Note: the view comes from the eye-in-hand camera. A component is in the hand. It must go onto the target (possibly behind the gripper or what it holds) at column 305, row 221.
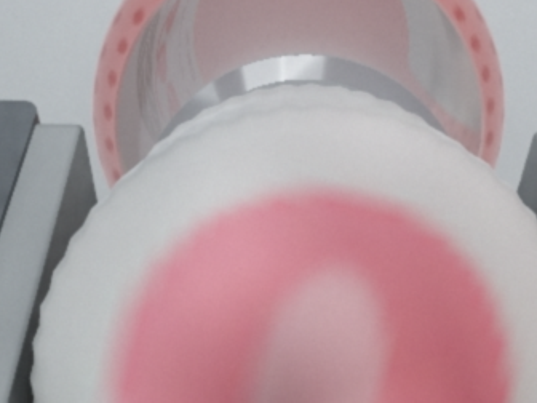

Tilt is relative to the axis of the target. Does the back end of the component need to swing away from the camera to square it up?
Yes
